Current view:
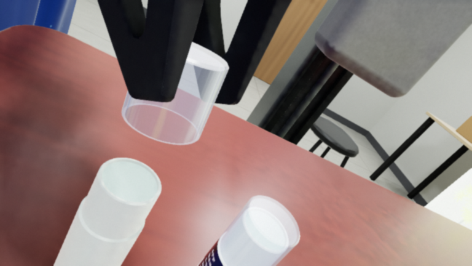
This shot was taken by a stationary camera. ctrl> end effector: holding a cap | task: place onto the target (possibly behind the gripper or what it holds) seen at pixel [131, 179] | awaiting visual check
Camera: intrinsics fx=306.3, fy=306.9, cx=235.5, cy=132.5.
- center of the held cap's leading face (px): (162, 122)
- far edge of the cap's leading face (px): (169, 109)
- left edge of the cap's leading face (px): (123, 108)
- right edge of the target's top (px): (161, 192)
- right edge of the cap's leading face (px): (199, 136)
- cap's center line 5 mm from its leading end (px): (167, 108)
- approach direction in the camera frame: [-0.50, 0.75, 0.43]
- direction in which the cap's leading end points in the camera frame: [-0.40, 0.84, 0.37]
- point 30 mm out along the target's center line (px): (166, 112)
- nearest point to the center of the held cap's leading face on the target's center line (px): (161, 122)
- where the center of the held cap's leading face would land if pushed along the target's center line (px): (132, 179)
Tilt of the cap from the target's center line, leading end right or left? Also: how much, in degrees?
right, 7°
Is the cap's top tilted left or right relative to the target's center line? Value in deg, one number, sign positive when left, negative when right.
7
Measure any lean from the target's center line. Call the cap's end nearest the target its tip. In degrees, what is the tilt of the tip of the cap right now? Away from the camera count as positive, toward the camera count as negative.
-6°
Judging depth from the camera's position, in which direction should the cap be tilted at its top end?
Toward the camera's position
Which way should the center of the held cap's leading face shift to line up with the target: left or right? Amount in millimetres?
0 mm
